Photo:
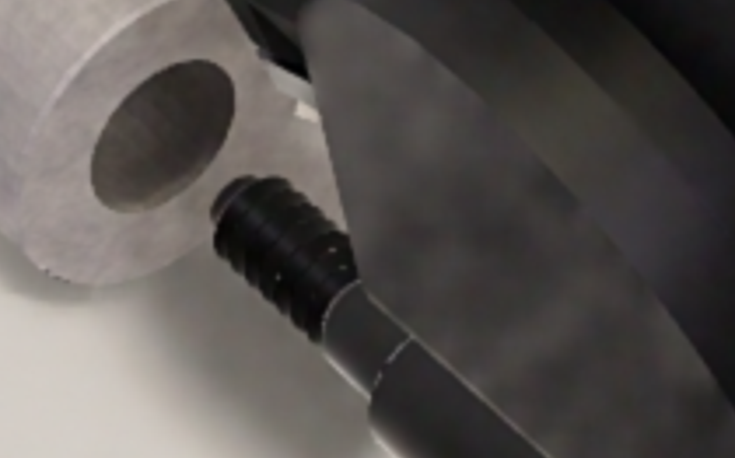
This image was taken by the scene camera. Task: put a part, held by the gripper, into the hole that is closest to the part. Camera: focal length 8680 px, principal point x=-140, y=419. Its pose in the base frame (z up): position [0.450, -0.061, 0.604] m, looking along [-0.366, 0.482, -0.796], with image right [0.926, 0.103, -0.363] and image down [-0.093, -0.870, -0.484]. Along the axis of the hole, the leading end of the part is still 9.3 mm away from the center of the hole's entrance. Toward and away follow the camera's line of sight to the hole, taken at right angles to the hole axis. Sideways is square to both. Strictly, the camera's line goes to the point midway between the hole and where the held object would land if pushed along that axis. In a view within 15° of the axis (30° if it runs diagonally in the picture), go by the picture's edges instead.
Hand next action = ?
It's lined up and straight, so slide it straight in.
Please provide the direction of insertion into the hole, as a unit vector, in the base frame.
[-0.71, 0.71, 0.00]
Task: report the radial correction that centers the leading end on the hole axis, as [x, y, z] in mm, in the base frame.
[0.0, 0.0, 0.6]
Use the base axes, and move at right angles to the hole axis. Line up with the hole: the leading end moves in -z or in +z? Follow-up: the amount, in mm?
+z, 0.6 mm
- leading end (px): x=236, y=202
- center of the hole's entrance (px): x=163, y=136
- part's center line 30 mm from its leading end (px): x=468, y=414
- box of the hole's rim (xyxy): [90, 59, 235, 213]
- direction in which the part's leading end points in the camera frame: [-0.57, -0.56, 0.61]
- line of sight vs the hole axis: 53.4°
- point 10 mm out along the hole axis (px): x=239, y=204
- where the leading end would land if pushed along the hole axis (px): x=165, y=140
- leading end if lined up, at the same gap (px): x=233, y=199
